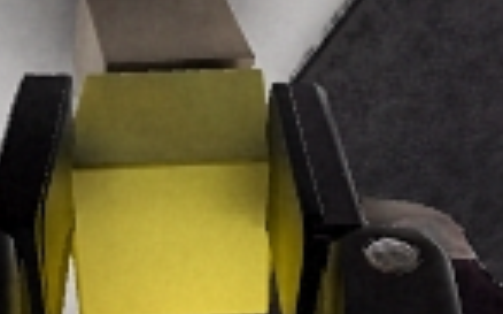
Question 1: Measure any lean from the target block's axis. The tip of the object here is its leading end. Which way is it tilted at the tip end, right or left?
right
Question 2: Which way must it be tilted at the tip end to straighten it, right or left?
left
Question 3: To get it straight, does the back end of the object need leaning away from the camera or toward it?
Away from the camera
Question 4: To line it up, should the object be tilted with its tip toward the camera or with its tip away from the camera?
Tilt it 15° with its tip toward the camera.
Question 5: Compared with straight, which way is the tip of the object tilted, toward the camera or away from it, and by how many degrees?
Away from the camera, 15°
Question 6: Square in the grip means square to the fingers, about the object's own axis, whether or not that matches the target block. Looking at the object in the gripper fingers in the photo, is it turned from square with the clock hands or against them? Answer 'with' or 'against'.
against
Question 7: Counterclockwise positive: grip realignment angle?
-2°
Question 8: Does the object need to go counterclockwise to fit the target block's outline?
No
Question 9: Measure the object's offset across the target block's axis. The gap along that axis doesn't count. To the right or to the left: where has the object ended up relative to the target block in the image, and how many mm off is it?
To the left, 2 mm
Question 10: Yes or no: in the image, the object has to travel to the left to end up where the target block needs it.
No
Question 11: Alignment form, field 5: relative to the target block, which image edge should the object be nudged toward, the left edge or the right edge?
Right edge
